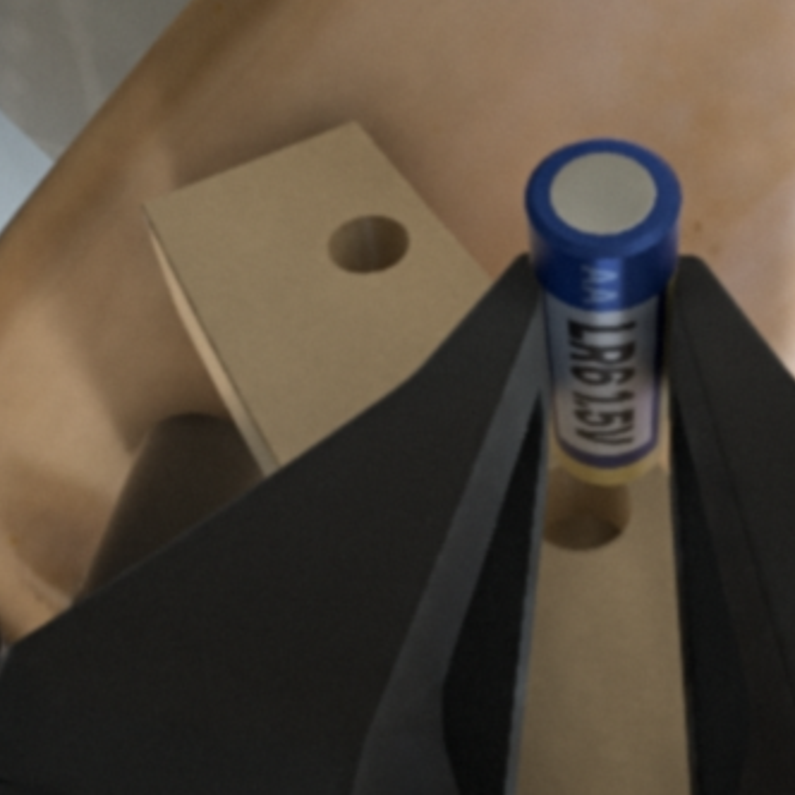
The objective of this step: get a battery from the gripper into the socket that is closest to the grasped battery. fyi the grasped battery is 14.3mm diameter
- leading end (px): [608, 438]
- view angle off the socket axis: 32°
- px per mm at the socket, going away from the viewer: 5.8
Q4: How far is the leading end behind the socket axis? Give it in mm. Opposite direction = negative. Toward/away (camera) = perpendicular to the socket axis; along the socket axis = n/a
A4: -2.1
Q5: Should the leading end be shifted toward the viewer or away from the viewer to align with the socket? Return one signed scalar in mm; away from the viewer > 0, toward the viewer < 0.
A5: +2.1
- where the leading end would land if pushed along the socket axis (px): [608, 517]
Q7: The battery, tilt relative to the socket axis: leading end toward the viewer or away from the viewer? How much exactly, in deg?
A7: 9° away
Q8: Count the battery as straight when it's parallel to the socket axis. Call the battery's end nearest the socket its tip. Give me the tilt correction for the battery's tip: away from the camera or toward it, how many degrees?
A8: Toward the camera, 9°
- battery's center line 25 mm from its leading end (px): [606, 337]
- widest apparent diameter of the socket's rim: 107 px
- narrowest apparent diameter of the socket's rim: 88 px
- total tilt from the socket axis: 9°
